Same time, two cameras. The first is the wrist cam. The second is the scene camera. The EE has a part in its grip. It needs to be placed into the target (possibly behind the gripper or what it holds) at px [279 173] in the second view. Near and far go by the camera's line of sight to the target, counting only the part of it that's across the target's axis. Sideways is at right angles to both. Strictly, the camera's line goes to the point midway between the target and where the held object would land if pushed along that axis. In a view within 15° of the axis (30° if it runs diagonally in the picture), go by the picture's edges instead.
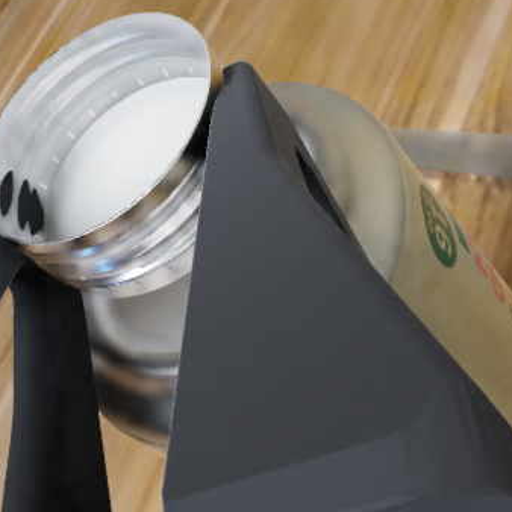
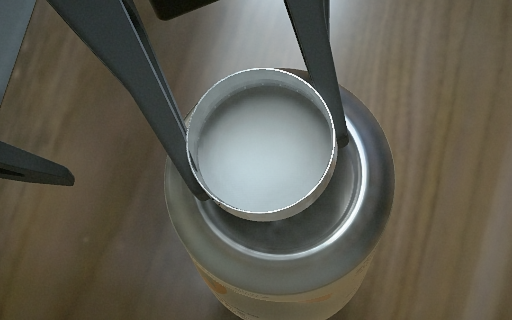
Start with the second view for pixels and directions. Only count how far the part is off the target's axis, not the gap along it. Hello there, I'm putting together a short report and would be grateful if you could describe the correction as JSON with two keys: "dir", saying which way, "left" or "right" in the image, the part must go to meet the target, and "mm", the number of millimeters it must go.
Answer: {"dir": "right", "mm": 3.1}
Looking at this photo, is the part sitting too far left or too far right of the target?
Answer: It's sitting too far left.
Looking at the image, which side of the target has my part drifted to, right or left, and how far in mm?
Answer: Left, 3.1 mm
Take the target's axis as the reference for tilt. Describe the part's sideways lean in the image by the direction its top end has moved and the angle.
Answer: Left, 5°
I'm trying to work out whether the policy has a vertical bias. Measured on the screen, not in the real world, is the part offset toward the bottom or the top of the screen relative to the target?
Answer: Top
